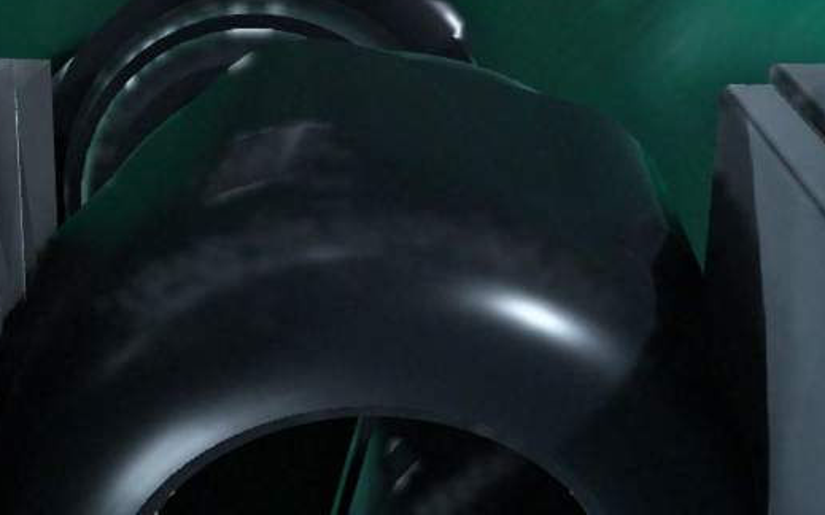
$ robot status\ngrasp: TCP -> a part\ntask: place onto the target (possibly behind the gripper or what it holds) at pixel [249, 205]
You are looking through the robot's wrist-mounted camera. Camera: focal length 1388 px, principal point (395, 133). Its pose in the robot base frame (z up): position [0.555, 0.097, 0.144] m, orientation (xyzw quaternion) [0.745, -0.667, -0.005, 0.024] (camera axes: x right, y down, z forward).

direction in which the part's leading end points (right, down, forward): [-0.01, -0.40, 0.92]
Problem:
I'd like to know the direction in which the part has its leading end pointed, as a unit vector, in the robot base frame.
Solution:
[0.36, 0.03, -0.93]
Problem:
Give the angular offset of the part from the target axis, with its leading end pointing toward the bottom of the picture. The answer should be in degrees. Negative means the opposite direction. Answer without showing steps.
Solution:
-21.0
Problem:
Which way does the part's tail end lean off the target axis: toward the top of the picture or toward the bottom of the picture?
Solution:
down
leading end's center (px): (373, 328)
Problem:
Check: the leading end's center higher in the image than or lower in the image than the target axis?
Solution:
lower
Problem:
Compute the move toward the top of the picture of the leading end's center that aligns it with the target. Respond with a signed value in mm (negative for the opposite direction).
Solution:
7
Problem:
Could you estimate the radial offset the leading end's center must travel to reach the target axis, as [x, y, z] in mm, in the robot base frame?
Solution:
[6.0, 9.4, 0.0]
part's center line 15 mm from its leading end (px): (373, 475)
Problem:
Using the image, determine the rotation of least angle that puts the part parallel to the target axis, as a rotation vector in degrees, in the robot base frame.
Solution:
[-2, 21, 0]
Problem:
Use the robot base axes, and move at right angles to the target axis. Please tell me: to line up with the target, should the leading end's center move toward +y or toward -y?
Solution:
+y
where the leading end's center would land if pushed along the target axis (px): (372, 303)
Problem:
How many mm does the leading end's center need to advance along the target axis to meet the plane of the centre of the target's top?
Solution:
Hard to tell when looking along the axis: probably 4 to 15 mm. A look from the side would settle it.
